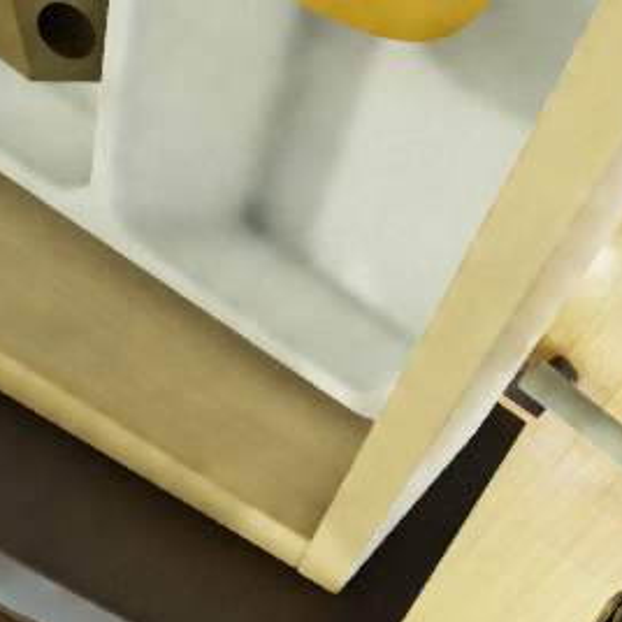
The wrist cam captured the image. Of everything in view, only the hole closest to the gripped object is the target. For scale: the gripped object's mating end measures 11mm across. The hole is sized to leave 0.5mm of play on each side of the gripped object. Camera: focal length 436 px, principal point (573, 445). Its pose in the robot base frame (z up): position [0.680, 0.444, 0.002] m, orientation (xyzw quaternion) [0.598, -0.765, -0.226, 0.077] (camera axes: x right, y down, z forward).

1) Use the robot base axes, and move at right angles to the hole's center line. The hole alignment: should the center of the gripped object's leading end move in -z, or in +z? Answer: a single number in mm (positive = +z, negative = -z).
3.5
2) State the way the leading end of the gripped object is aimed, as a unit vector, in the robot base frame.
[0.79, 0.61, -0.06]
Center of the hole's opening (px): (67, 31)
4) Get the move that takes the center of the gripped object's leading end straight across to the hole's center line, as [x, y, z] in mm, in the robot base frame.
[-2.0, 2.8, 3.5]
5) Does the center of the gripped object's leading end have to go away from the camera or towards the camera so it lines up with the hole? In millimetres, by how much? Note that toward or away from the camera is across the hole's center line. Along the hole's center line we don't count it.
Towards, 1.8 mm
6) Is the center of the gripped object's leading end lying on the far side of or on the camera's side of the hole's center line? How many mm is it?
Far side, 1.8 mm
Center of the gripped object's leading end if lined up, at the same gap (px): (518, 383)
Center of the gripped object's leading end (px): (527, 371)
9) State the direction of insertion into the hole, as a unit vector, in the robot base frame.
[0.81, 0.59, 0.00]
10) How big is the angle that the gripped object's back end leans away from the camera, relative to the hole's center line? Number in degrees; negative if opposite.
-4
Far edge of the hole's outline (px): (92, 50)
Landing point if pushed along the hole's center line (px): (85, 22)
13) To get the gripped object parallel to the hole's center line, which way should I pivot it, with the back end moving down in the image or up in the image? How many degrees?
0°
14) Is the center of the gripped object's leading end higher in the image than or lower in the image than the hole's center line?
Higher
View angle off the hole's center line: 43°
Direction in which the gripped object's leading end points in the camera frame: [-0.79, -0.61, -0.10]
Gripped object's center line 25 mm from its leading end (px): (592, 422)
